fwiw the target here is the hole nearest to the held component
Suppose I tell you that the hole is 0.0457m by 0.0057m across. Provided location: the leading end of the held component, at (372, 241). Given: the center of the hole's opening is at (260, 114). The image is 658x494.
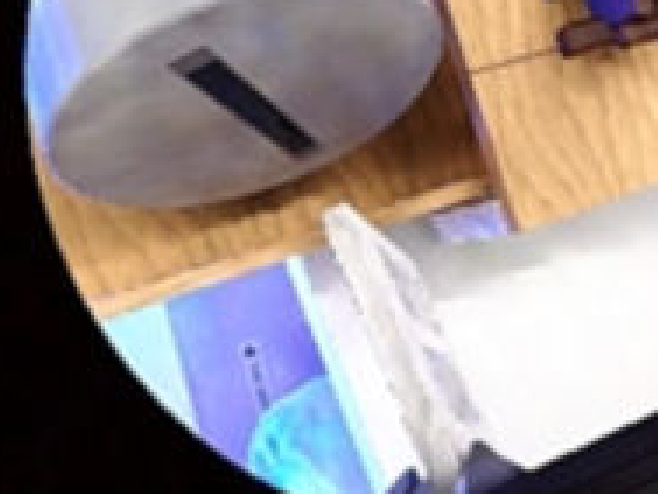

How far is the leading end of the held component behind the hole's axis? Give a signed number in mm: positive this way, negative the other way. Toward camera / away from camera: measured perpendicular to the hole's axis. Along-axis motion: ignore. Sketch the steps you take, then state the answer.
Leading end at (372, 241), hole at (260, 114)
Gap along the axis ≈ 25.5 mm
Pushed straight in, it lands at (326, 130)
Its miss has a component of 39.1 px away from the viewer
Scale that way ≈ 2.23 px/mm
Offset = 39.1 / 2.23 = 17.5 mm
Answer: +17.5
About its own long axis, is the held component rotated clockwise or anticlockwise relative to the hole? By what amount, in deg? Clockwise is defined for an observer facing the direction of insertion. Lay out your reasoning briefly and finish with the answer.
Across its leading end, its midline runs from (361, 247) to (383, 235)
Matched to the hole, that would run from (361, 247) to (383, 235)
So it's rolled about 0°
Answer: 0 deg
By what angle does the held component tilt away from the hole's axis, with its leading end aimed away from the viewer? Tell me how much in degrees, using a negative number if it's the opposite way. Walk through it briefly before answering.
If it were straight, the held component would be seen about 75° from end-on
It's seen about 69° from end-on
Its tail end leans 75 - 69 = 6° toward the viewer, so its leading end points away from the viewer
Answer: +6
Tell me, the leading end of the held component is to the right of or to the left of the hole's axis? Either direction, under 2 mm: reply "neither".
Right
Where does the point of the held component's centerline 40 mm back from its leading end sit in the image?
(456, 433)
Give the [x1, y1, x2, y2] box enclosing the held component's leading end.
[318, 200, 413, 272]
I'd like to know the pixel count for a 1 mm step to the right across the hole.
5.5
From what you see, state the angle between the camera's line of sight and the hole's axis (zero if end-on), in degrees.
63 deg
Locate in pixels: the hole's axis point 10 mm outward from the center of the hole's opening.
(278, 161)
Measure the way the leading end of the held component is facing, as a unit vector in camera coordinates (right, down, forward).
[-0.40, -0.83, 0.38]
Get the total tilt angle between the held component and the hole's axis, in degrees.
6 deg
